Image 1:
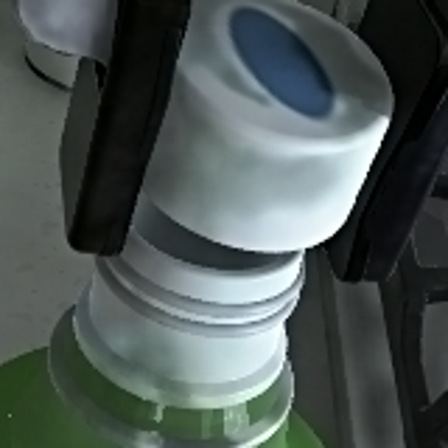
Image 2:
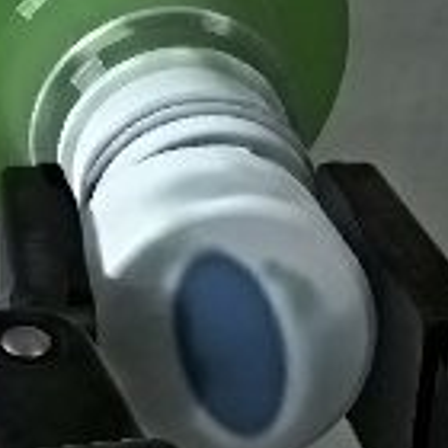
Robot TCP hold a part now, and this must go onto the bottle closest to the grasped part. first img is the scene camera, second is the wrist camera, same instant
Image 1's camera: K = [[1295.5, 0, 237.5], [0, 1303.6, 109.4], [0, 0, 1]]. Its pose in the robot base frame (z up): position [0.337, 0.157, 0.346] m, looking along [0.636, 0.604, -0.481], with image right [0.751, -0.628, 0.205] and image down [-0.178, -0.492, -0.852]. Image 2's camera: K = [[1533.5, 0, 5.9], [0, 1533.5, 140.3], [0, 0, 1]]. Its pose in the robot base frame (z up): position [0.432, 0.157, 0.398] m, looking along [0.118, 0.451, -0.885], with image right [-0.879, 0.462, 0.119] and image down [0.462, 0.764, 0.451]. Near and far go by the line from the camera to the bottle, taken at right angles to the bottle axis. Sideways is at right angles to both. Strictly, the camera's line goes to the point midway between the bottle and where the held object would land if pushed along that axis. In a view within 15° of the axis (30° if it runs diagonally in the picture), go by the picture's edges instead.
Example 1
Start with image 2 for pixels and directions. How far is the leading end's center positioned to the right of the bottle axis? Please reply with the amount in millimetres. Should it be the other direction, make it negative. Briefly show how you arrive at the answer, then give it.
Leading end at (198, 278), bottle at (209, 234)
Gap along the axis ≈ 6.7 mm
Pushed straight on, it lands at (184, 246)
Its miss has a component of 28.1 px left
Scale that way ≈ 9.03 px/mm
Offset = 28.1 / 9.03 = 3.1 mm
So: -3.1
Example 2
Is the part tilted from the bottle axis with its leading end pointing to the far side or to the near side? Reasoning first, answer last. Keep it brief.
If it were straight, the part would be seen about 35° from end-on
It's seen about 25° from end-on
Its back end leans 35 - 25 = 10° to the near side, so its leading end points to the far side
So: far side
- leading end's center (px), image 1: (239, 165)
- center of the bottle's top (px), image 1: (209, 213)
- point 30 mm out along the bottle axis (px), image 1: (259, 2)
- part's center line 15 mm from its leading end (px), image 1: (275, 73)
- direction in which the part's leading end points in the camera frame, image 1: [-0.28, 0.75, 0.60]
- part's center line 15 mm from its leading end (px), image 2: (226, 337)
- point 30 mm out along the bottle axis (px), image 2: (285, 396)
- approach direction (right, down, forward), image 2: [-0.12, -0.45, 0.88]
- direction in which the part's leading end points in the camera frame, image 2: [-0.07, -0.30, 0.95]
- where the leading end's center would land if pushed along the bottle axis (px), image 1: (228, 208)
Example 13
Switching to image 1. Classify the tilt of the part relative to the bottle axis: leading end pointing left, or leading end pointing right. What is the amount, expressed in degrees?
left, 6 degrees
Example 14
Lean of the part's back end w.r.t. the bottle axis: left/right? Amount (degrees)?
right, 6 degrees
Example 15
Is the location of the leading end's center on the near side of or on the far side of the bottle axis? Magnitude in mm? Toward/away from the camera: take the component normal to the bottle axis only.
far side, 2.2 mm
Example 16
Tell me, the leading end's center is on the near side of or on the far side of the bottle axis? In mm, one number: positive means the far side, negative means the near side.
2.2
